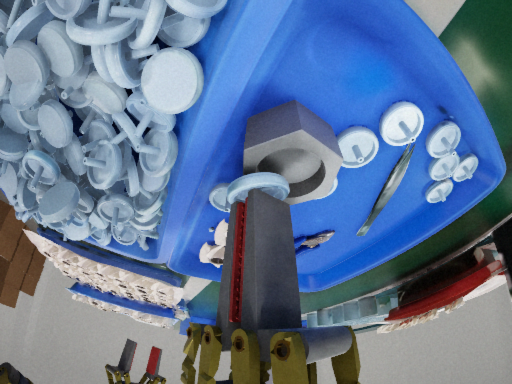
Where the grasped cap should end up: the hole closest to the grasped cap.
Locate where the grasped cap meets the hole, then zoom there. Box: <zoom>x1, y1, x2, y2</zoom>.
<zoom>110, 50, 320, 260</zoom>
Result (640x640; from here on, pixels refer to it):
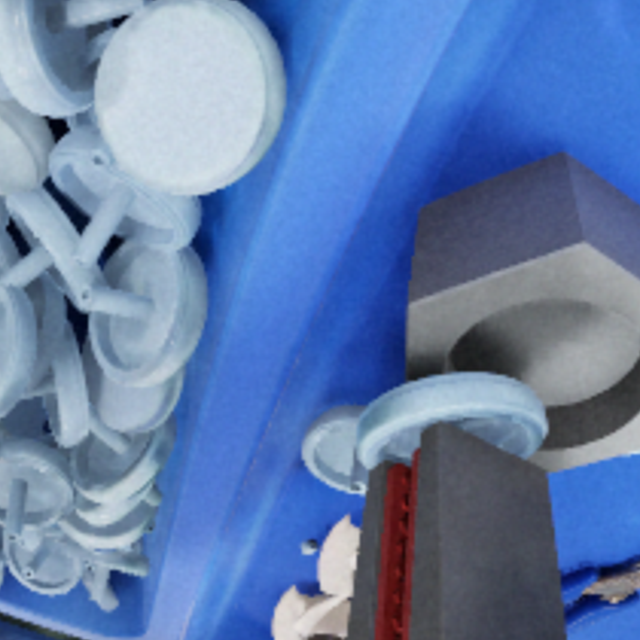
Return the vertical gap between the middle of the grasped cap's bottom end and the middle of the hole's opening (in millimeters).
5.4
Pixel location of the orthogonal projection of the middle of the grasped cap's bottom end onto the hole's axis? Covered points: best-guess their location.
[553, 406]
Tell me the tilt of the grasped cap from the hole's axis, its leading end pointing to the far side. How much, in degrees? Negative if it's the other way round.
-17
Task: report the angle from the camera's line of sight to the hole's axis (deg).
46
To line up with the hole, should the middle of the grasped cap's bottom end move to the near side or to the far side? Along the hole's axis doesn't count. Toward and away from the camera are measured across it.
Near side
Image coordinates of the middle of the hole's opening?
[550, 383]
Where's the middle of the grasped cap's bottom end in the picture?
[448, 415]
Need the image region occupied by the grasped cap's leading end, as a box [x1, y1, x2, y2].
[359, 371, 536, 450]
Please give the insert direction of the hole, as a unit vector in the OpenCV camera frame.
[0.04, -0.77, 0.64]
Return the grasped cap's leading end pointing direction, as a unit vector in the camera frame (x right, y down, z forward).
[-0.13, -0.91, 0.39]
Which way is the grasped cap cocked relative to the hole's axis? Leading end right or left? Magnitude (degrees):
8° left
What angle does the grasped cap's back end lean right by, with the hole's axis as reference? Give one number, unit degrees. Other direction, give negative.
8
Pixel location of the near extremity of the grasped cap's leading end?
[445, 373]
